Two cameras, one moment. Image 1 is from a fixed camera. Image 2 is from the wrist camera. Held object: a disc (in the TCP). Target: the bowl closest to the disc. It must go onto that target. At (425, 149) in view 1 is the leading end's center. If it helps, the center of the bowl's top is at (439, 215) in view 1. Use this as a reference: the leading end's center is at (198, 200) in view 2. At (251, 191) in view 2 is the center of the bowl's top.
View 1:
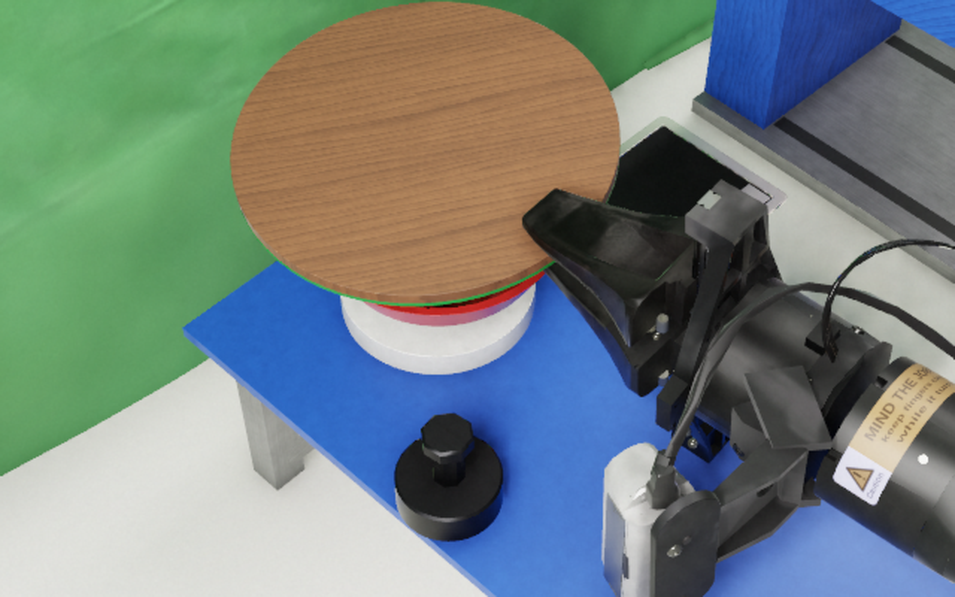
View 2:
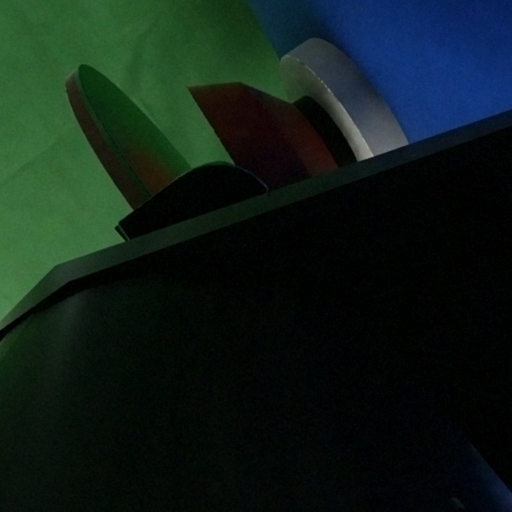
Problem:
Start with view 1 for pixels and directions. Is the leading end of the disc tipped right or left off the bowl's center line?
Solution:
right
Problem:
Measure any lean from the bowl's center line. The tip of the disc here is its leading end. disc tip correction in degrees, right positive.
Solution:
-3
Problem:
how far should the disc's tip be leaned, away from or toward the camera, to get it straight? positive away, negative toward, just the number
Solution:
-4°
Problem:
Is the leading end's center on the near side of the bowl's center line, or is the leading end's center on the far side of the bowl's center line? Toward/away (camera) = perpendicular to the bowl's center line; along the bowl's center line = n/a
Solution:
far side
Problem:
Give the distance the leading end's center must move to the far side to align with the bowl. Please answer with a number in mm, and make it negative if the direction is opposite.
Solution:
-14.4
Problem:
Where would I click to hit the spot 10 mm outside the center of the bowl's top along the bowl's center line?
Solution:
(438, 198)
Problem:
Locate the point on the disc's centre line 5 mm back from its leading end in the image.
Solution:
(424, 141)
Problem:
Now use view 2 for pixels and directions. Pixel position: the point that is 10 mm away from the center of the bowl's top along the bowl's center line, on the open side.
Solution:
(232, 203)
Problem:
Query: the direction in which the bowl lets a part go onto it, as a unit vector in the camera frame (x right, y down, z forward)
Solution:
[0.84, -0.53, -0.14]
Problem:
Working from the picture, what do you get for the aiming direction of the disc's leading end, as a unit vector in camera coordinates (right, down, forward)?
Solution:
[0.78, -0.60, -0.15]
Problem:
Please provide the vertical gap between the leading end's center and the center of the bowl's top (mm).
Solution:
23.9
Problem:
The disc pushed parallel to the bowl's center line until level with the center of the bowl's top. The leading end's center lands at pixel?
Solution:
(240, 173)
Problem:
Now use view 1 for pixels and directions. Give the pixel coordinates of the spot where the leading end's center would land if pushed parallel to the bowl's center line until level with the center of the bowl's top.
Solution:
(427, 191)
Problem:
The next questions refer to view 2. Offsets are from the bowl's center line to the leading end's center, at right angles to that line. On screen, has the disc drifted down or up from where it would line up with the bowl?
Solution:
Up
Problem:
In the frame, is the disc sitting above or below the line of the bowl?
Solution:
Above
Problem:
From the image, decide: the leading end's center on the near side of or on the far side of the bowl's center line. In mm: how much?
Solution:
11.3 mm to the far side
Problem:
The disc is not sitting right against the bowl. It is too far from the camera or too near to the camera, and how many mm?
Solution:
Too far from the camera, by 11.3 mm.
